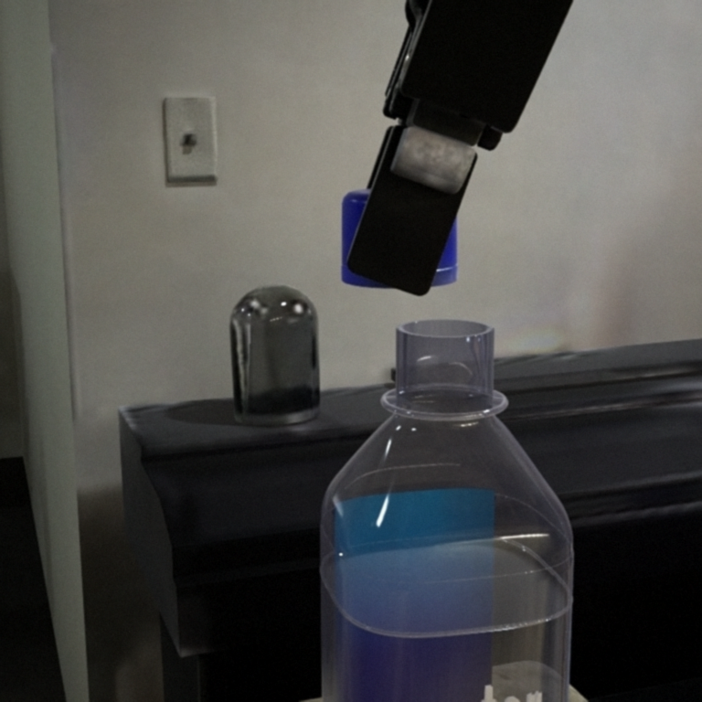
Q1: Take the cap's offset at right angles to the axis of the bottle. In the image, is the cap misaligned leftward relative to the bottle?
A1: Yes

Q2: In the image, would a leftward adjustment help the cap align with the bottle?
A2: No

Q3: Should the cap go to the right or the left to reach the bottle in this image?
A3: The right

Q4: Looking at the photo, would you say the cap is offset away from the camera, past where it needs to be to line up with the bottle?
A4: Yes
